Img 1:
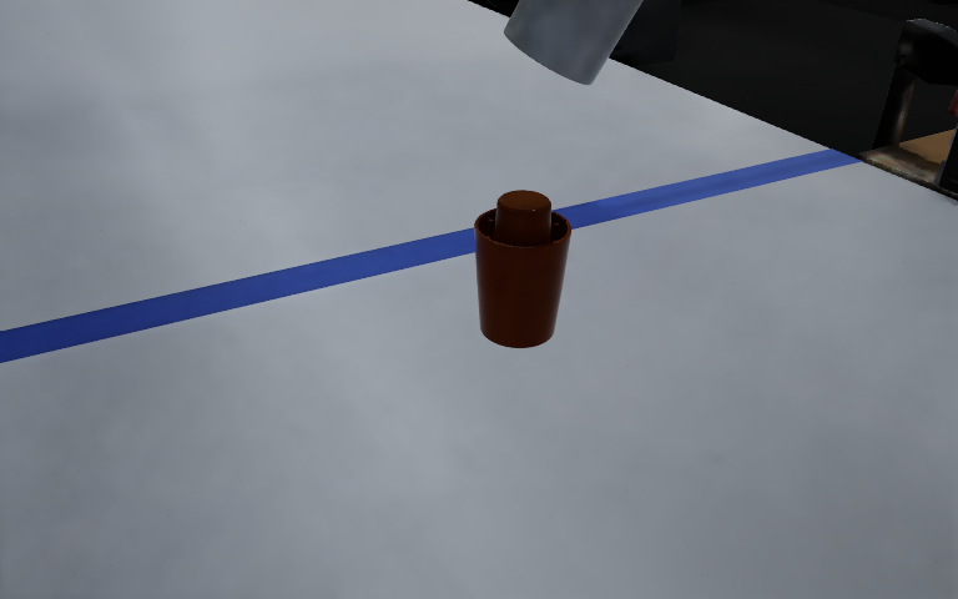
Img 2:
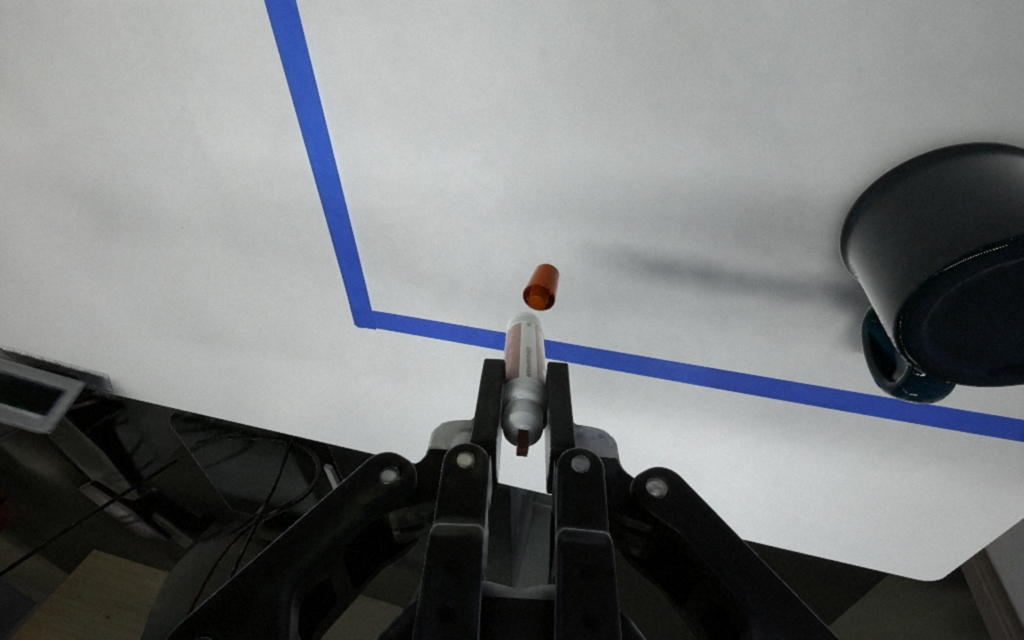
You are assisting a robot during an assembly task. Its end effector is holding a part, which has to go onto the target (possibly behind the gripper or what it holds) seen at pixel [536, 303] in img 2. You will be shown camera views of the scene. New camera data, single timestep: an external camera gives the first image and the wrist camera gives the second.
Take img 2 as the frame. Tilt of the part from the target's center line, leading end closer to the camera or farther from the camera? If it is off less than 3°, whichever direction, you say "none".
Farther
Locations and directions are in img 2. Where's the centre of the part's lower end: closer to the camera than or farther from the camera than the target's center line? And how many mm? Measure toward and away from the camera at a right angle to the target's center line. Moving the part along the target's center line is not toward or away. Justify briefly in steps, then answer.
Img 2: leading end at [524, 329], target at [536, 303]
Img 1: leading end at [547, 58], target at [524, 199]
Let g be the gap along the axis, d the offset away from img 2's camera, and s the offset to the right in img 2
s ≈ -1.3 mm
In img 2 it looks 13.7 mm out along the axis: 0.64 g + 0.77 d = 13.7
In img 1 it looks 24.0 mm out along the axis: 0.91 g - 0.13 d - 0.39 s = 24.0
Solving: g = 25.3 mm, d = -3.3 mm
So: Closer, 3.3 mm
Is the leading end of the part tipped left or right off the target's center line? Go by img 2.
Left
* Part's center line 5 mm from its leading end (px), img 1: [562, 31]
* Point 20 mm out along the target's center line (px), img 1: [530, 91]
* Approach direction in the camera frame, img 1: [-0.02, 0.86, 0.51]
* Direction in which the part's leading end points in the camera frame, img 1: [-0.48, 0.77, 0.43]
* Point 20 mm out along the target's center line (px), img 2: [528, 327]
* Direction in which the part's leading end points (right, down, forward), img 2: [0.03, -0.28, 0.96]
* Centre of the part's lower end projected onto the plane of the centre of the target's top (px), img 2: [535, 298]
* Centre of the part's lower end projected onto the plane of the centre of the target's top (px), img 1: [539, 195]
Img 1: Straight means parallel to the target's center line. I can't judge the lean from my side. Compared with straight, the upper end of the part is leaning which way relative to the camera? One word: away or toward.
away
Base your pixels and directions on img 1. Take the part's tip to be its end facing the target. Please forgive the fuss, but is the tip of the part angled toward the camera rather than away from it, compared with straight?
Yes
